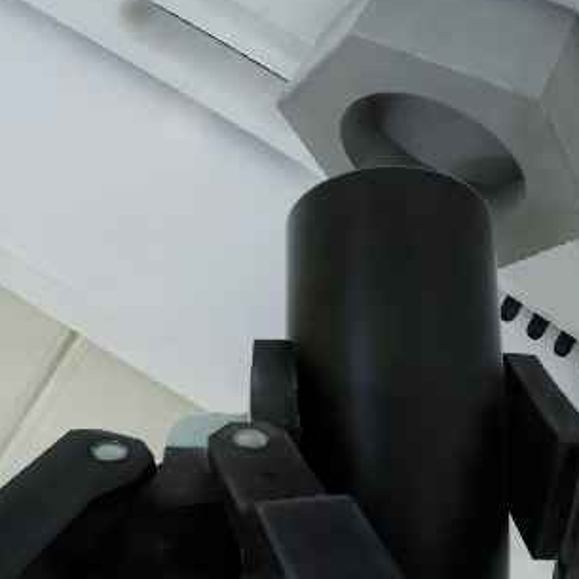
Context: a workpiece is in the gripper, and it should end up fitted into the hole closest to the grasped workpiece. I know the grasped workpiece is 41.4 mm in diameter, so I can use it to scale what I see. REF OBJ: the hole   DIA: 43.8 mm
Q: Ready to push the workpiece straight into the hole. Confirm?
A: Not yet. Tilt the workpiece's tail end 25° to the left and 7° away from the viewer, pivoting on its leading end. Shift the workpiece 2 mm to the right and 7 mm away from the viewer. Then slide it straight in.
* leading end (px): [388, 222]
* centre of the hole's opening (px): [431, 165]
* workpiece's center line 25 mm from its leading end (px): [392, 336]
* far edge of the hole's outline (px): [406, 210]
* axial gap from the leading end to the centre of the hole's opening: 21 mm
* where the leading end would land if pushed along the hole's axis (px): [430, 144]
